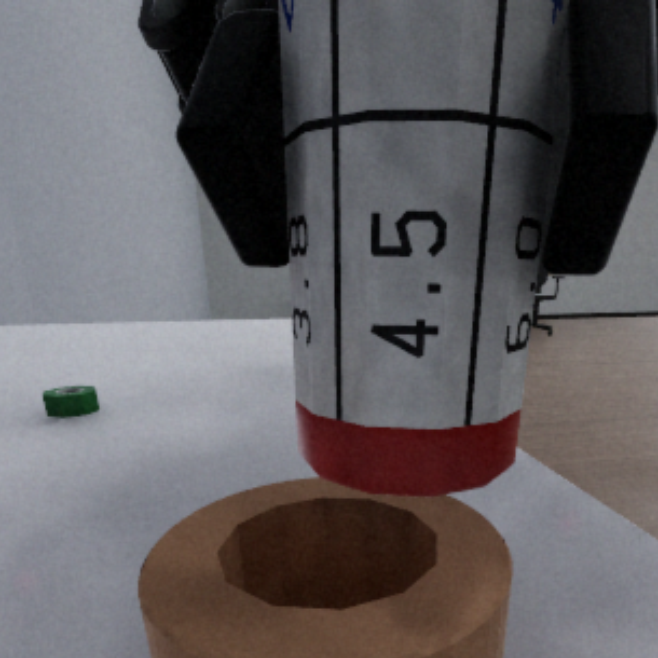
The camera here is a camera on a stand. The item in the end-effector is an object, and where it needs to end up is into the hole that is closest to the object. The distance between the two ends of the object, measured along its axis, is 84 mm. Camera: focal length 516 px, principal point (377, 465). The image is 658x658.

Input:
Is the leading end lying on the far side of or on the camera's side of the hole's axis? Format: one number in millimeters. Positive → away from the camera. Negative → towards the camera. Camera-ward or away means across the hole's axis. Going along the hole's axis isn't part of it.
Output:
-0.7
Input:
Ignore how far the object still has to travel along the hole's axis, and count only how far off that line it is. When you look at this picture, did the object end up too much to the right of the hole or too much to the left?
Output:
right
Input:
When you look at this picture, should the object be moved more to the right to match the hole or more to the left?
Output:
left
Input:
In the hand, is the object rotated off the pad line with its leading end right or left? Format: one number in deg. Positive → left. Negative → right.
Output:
0
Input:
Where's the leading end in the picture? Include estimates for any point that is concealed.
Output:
(405, 456)
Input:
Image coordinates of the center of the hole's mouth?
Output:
(330, 542)
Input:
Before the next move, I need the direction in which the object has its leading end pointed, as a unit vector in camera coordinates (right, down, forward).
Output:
[-0.02, 0.93, 0.36]
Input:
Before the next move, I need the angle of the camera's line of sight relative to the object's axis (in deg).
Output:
70 degrees
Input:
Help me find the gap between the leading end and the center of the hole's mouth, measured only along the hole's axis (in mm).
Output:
14.5 mm
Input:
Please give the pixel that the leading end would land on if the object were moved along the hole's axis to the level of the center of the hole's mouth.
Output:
(403, 543)
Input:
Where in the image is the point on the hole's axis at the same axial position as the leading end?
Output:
(326, 456)
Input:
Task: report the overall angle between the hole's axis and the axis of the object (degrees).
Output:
1 degree
